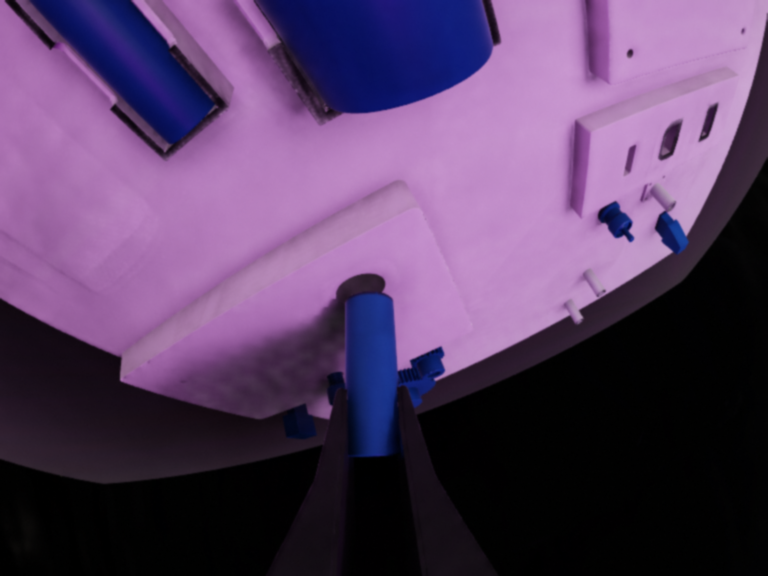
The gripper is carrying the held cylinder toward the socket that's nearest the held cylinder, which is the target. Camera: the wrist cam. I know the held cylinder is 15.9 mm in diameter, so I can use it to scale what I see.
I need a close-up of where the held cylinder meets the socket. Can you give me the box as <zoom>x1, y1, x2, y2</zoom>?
<zoom>230, 210, 510, 490</zoom>
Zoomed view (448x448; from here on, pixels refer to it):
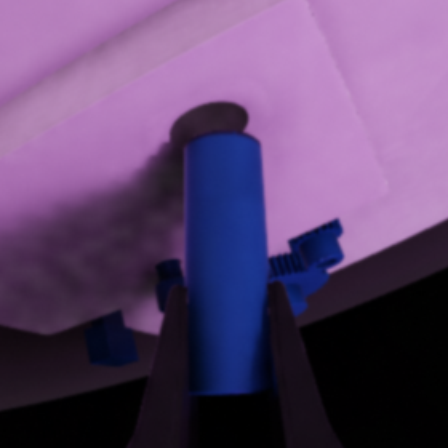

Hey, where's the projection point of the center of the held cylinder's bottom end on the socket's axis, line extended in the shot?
(216, 149)

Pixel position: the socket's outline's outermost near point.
(202, 105)

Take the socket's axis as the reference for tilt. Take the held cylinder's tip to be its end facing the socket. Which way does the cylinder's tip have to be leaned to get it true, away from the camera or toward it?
Away

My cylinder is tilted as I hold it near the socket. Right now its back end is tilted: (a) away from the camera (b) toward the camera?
a

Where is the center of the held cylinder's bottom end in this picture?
(222, 146)

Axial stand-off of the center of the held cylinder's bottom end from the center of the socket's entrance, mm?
5.7 mm

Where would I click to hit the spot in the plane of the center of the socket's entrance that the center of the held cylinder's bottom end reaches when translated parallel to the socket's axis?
(216, 124)

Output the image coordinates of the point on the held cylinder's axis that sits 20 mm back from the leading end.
(225, 239)

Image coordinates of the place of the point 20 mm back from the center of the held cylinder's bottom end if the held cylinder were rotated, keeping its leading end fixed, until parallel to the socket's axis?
(250, 231)

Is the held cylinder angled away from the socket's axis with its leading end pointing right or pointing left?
Right

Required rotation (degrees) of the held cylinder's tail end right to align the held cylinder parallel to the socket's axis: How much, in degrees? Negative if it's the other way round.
14

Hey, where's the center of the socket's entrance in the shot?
(209, 128)

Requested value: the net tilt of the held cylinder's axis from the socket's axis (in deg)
15
